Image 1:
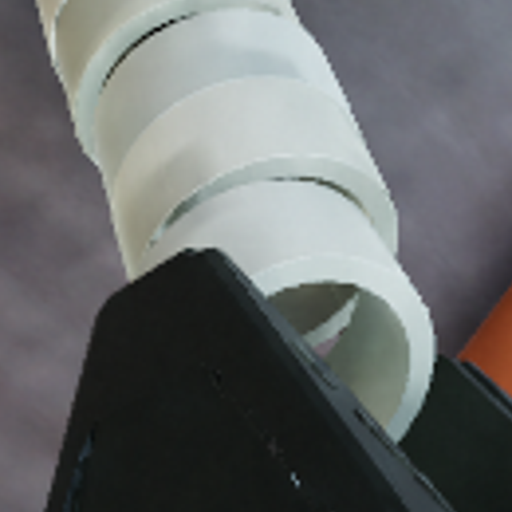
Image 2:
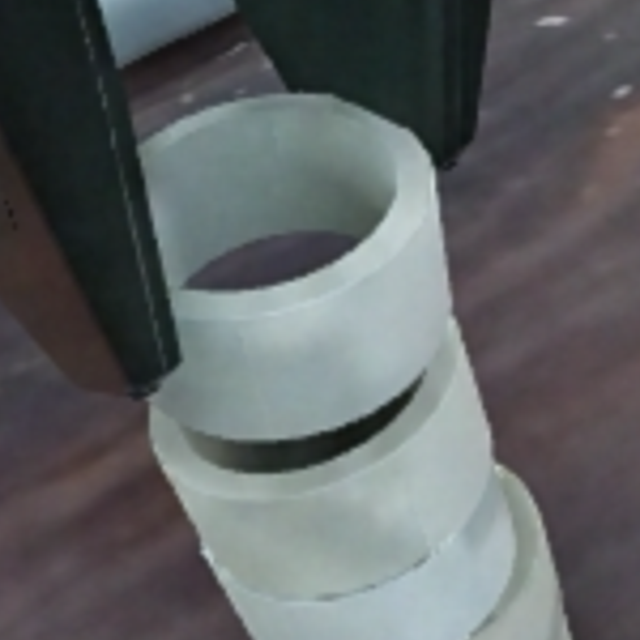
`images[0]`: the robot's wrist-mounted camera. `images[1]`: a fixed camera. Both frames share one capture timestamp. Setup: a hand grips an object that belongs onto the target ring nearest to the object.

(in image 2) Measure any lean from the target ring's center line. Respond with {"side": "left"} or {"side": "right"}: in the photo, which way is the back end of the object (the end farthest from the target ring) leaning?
{"side": "right"}
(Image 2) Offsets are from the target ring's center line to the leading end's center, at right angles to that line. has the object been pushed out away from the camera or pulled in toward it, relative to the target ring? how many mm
pushed out away from the camera, 2.1 mm
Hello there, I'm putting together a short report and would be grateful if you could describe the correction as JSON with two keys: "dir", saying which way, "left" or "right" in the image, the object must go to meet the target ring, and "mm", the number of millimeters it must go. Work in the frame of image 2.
{"dir": "left", "mm": 0.6}
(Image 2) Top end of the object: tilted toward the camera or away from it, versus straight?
Toward
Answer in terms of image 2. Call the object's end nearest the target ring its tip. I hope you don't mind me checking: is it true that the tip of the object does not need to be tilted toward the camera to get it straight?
No
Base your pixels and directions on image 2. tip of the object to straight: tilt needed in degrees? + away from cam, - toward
-7°
